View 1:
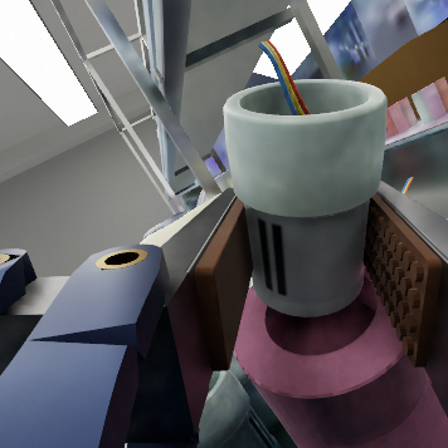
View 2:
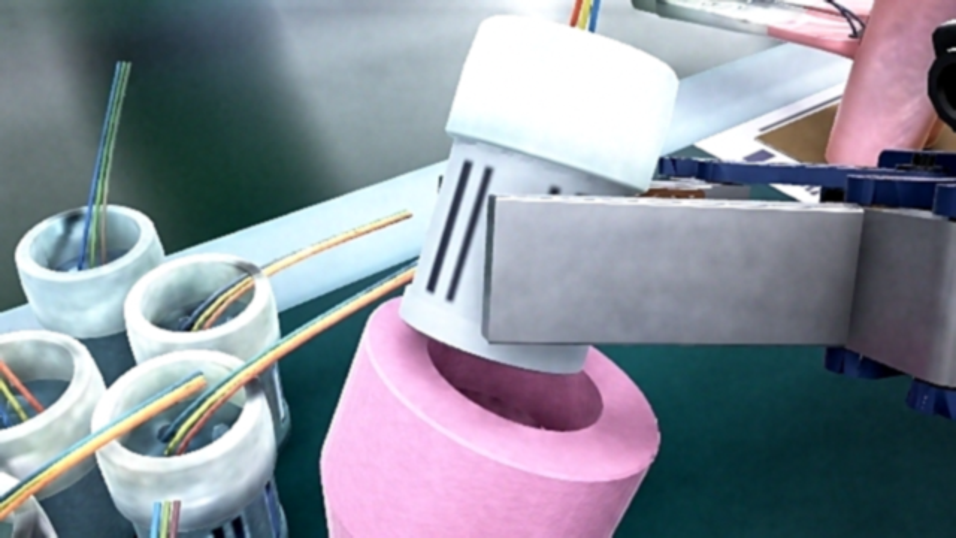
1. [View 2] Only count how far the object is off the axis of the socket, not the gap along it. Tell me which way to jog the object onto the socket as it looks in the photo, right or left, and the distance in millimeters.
Right, 7 millimeters

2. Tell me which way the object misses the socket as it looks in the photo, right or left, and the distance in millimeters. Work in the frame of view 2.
Left, 7 millimeters

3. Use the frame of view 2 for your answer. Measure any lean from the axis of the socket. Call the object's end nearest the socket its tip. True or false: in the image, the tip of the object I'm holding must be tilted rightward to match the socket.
False

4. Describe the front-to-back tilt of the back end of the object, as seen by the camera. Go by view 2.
Leaning away from the camera

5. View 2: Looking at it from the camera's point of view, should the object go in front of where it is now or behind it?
behind
